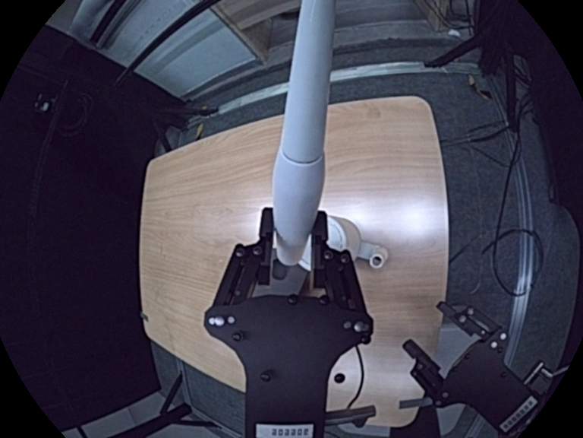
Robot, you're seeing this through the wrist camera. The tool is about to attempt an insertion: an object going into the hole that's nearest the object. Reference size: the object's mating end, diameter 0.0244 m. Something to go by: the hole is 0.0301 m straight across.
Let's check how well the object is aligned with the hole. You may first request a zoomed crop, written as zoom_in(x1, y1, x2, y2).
zoom_in(230, 220, 350, 340)
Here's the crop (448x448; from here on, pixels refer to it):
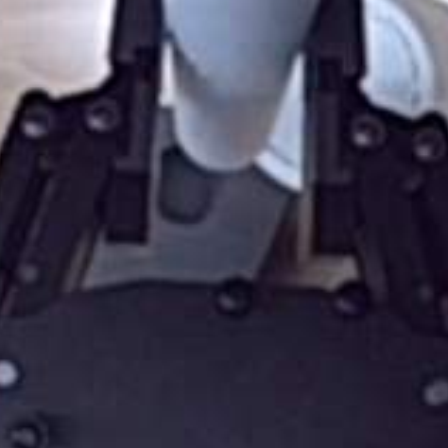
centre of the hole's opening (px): [184, 184]
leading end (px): [224, 124]
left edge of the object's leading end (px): [177, 124]
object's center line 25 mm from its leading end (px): [228, 97]
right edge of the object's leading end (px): [272, 124]
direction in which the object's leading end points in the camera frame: [-0.03, 0.40, 0.92]
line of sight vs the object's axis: 14°
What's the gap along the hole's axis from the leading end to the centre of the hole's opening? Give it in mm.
Can't tell exactly when looking along the axis: roughly 93 to 124 mm. A look from the side would settle it.
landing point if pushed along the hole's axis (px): [167, 181]
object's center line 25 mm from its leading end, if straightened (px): [249, 100]
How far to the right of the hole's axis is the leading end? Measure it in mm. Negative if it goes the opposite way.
-6.3
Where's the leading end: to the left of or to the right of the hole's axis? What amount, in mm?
left, 6.3 mm
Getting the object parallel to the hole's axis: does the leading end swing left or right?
left
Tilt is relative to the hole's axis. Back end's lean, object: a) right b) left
b
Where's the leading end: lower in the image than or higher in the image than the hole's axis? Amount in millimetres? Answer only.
higher, 0.6 mm
